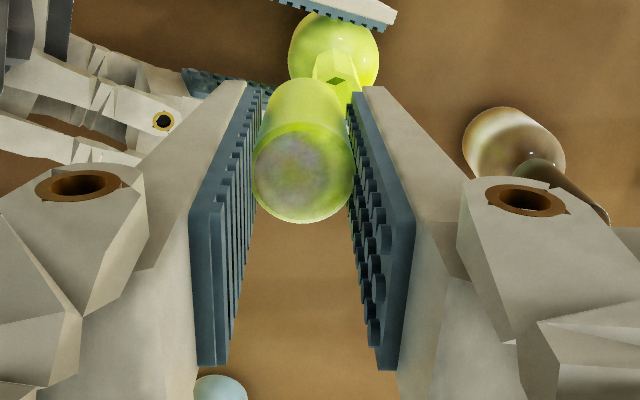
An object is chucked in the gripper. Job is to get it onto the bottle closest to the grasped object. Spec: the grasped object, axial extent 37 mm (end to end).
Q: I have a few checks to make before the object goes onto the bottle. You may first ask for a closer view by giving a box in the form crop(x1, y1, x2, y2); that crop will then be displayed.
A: crop(210, 20, 410, 220)
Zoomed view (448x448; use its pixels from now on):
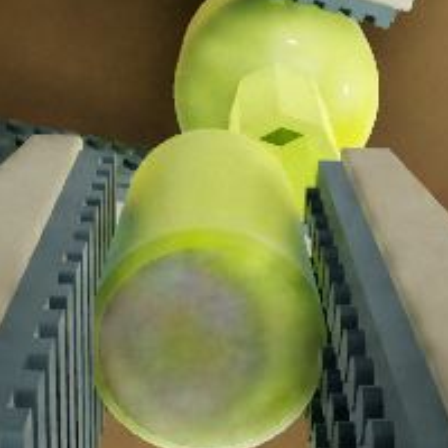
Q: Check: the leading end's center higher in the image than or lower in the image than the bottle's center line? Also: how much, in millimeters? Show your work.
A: Leading end at [211, 211], bottle at [284, 171]
Gap along the axis ≈ 16.7 mm
Pushed straight on, it lands at [214, 169]
Its miss has a component of 2.2 px toward the top of the picture
Scale that way ≈ 8.86 px/mm
Offset = 2.2 / 8.86 = 0.2 mm
Answer: 0.2 mm higher
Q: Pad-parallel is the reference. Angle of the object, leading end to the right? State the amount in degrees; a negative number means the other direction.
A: 0
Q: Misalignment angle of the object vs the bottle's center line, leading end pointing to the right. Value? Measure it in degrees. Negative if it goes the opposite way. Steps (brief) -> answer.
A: Leading end at [211, 211]
30 mm back along its center line: [207, 318]
If it were straight, that would be at [201, 323]
The difference has a component of 5.5 px to the right
At about 13.24 px/mm, that's 5.5 / 13.24 = 0.4 mm
Its rear end leans asin(0.4 / 30) = 1° that way, so its leading end points to the left
Answer: -1
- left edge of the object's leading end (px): [126, 212]
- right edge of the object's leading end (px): [295, 211]
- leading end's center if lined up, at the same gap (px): [290, 214]
